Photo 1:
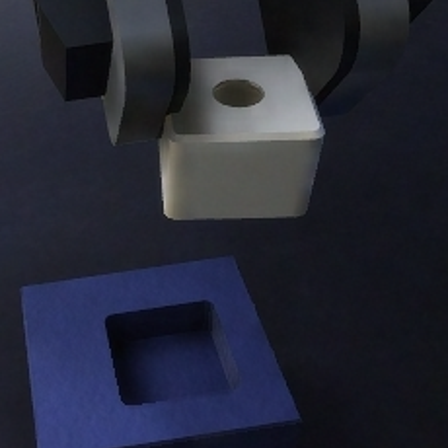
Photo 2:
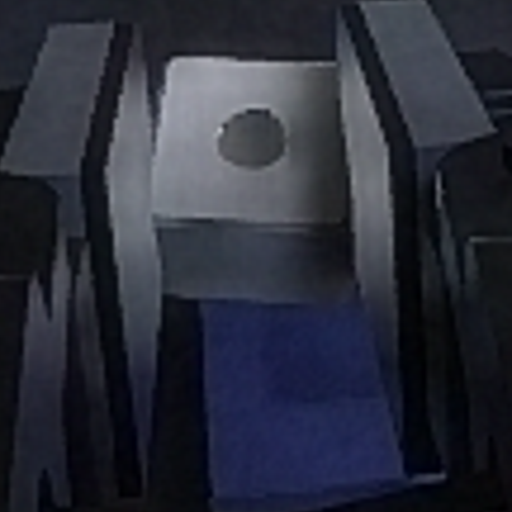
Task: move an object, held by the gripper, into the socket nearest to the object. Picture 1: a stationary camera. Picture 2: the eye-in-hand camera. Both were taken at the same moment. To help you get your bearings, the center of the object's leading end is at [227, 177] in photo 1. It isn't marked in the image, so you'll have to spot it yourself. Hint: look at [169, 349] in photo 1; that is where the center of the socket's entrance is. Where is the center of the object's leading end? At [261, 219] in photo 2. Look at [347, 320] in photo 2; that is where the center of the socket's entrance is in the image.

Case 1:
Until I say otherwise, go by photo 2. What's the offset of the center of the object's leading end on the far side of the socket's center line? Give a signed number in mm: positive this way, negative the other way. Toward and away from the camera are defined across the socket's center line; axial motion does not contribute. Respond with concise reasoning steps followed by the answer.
Photo 2: leading end at [261, 219], socket at [347, 320]
Photo 1: leading end at [227, 177], socket at [169, 349]
Let g be the gap along the axis, d the offset away from photo 2's camera, and s the offset to the right in photo 2
s ≈ -7.6 mm
In photo 2 it looks 8.5 mm out along the axis: 0.47 g + 0.88 d + 0.04 s = 8.5
In photo 1 it looks 21.8 mm out along the axis: 0.63 g - 0.77 d - 0.15 s = 21.8
Solving: g = 27.2 mm, d = -4.5 mm
So: -4.5
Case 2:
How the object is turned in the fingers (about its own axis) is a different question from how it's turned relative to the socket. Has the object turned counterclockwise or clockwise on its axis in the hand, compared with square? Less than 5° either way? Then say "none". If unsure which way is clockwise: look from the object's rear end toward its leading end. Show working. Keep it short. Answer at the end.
Across its leading end, its midline runs from [165, 214] to [359, 224]
Square in the fingers, that would run from [164, 228] to [358, 211]
So it's rolled about 9° clockwise
So: Clockwise
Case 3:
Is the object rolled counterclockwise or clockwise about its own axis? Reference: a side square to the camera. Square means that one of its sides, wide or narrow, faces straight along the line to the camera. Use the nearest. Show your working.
Across its leading end, its midline runs from [165, 214] to [359, 224]
Square to the camera, that would run from [164, 229] to [358, 209]
So it's rolled about 10° clockwise
So: Clockwise
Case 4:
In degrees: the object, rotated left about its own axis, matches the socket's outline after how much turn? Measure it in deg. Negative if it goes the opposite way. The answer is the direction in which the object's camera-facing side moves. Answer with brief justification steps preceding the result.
Across its leading end, its midline runs from [165, 214] to [359, 224]
Matched to the socket, that would run from [164, 227] to [358, 211]
So it's rolled about 9° left
So: -9
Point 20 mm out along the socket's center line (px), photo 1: [172, 251]
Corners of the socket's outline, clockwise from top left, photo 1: [102, 315], [212, 299], [244, 388], [122, 407]
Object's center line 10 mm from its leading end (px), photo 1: [236, 108]
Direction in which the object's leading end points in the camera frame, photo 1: [0.06, 0.67, 0.74]
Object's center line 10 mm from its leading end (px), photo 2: [254, 153]
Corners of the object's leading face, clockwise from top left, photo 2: [177, 135], [364, 144], [352, 309], [152, 298]
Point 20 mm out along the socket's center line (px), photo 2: [348, 216]
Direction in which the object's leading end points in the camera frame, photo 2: [0.04, 0.66, 0.75]
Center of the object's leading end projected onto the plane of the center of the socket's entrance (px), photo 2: [272, 363]
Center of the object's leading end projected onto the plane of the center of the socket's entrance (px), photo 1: [214, 321]
